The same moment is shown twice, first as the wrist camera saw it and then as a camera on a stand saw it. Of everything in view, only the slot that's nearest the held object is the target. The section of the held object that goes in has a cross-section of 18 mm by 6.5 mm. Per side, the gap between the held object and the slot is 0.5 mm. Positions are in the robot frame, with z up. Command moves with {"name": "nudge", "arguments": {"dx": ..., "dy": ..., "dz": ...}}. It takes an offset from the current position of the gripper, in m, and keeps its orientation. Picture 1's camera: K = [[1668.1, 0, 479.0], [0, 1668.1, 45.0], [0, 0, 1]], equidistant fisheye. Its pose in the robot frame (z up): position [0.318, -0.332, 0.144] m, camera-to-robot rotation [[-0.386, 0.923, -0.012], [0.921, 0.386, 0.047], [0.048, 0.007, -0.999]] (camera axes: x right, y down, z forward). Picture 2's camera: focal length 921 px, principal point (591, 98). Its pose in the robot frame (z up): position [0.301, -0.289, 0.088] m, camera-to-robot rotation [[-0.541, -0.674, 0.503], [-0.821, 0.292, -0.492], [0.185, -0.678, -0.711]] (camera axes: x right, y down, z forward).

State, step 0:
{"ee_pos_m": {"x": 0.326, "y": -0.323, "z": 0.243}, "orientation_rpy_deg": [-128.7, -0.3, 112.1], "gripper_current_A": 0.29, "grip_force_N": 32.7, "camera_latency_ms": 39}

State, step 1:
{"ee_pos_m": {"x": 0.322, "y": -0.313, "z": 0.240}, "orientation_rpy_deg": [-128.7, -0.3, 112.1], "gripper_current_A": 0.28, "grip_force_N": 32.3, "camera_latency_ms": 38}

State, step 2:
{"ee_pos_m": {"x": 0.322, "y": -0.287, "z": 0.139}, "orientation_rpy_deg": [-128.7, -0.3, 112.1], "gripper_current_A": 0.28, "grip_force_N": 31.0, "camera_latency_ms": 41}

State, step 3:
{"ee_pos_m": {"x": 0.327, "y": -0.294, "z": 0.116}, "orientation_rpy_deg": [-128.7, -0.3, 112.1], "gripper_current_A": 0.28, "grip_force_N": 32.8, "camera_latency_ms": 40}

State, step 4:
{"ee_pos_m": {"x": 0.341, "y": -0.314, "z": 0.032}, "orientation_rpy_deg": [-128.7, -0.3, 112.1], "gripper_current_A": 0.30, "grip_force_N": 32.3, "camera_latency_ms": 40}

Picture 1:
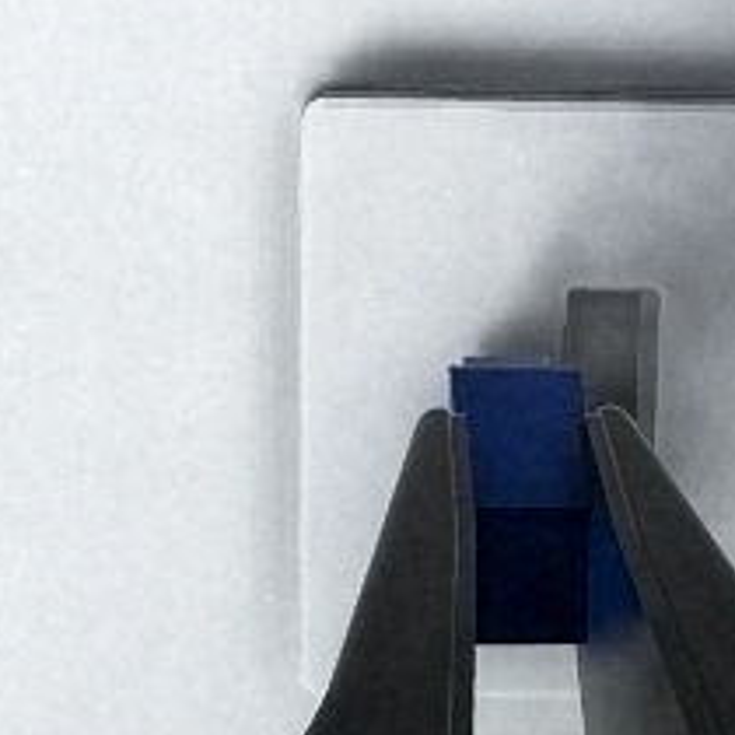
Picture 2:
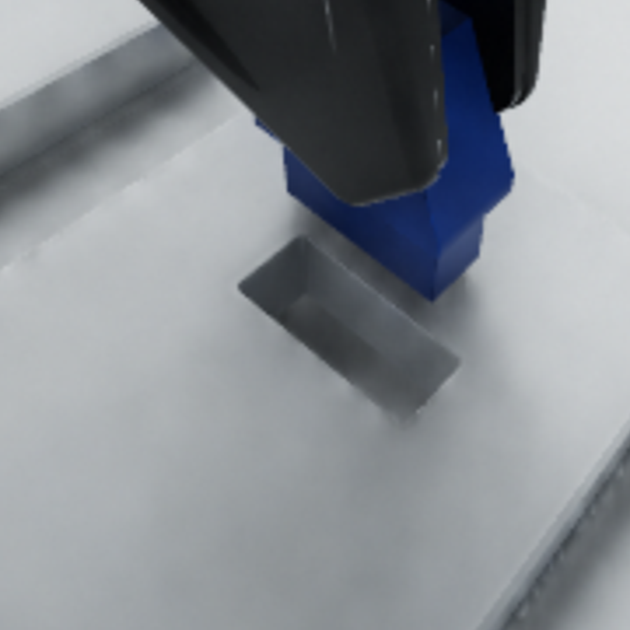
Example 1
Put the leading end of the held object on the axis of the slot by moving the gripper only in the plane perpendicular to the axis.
{"name": "nudge", "arguments": {"dx": -0.007, "dy": 0.006, "dz": 0.000}}
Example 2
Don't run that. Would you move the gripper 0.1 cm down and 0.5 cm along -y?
{"name": "nudge", "arguments": {"dx": 0.000, "dy": -0.005, "dz": -0.001}}
